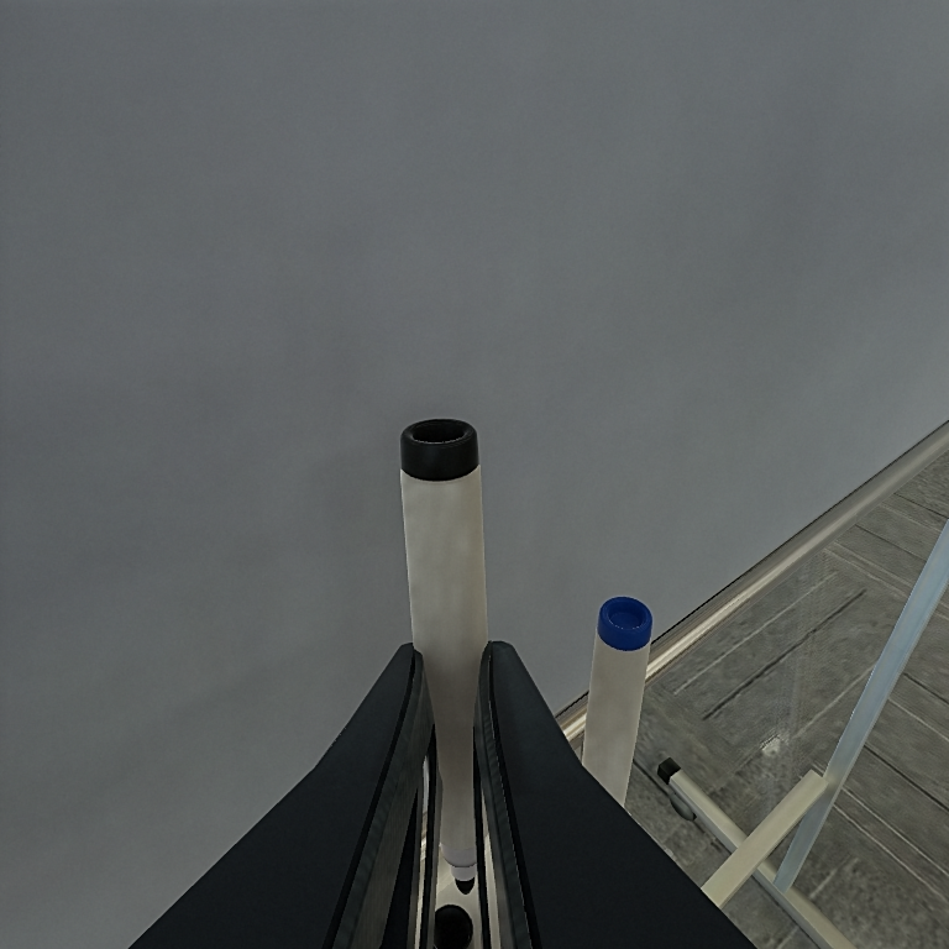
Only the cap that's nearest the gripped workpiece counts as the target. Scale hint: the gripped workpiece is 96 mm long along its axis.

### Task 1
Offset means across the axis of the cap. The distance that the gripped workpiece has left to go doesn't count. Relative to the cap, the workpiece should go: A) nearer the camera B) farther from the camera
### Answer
B
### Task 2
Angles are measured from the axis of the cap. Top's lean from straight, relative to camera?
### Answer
10° away from the camera.
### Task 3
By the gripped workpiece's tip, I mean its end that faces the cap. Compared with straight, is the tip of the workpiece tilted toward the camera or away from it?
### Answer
The tip is tilted 10° toward the camera.
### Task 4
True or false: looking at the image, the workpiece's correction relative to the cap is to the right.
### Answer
False
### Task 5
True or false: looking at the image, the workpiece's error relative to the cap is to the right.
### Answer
True
